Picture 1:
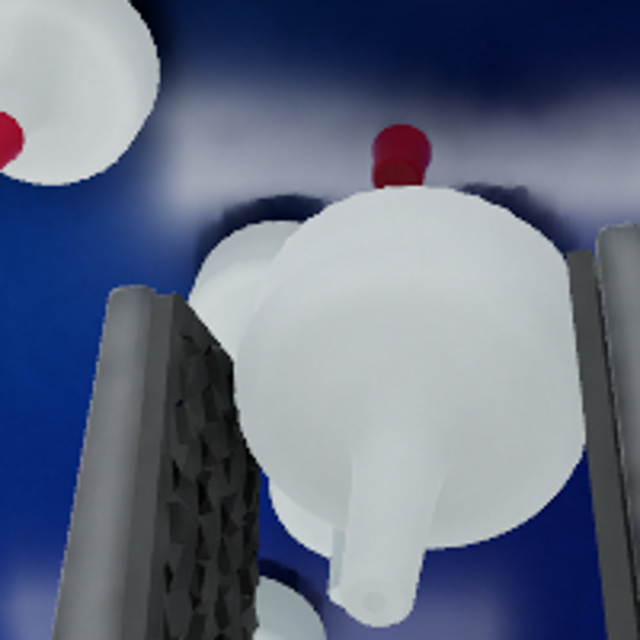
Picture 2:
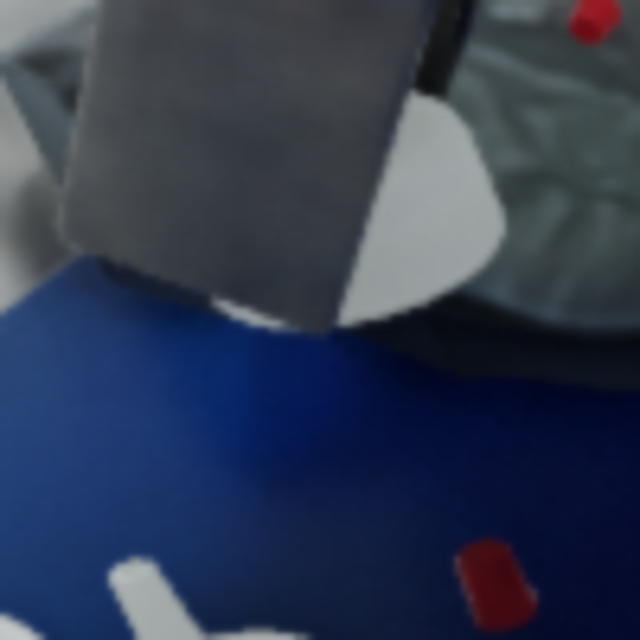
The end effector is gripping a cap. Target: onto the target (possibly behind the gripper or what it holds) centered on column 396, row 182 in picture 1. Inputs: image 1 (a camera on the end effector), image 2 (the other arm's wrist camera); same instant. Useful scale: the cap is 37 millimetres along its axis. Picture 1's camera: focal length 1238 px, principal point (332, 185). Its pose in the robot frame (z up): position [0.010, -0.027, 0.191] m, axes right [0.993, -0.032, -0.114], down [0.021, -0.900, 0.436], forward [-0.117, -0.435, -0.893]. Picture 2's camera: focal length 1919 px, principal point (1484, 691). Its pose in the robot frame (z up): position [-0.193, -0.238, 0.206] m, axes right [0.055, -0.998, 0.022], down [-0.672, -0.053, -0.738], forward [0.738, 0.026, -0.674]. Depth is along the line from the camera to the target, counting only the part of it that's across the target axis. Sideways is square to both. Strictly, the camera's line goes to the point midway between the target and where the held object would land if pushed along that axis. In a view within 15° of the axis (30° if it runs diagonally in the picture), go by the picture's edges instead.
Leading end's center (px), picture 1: (420, 334)
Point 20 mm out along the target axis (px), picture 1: (385, 256)
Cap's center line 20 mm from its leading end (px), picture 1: (399, 456)
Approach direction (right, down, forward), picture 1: [0.11, -0.44, 0.89]
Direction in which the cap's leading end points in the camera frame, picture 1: [0.15, -0.41, 0.90]
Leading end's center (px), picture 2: (359, 252)
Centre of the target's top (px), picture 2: (481, 553)
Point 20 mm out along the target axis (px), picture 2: (429, 428)
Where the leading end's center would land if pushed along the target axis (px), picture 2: (475, 528)
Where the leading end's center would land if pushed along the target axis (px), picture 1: (436, 160)
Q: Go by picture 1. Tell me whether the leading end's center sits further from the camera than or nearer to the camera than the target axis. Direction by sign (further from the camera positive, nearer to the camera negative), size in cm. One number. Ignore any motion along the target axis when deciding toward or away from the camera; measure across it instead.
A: -0.38
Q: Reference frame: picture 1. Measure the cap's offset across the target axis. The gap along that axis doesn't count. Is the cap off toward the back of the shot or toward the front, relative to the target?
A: Toward the front
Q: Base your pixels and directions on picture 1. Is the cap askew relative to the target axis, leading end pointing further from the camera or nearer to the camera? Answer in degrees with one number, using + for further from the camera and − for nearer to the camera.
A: 1.1
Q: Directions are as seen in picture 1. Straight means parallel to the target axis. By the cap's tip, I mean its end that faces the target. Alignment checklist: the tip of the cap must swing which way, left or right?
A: left
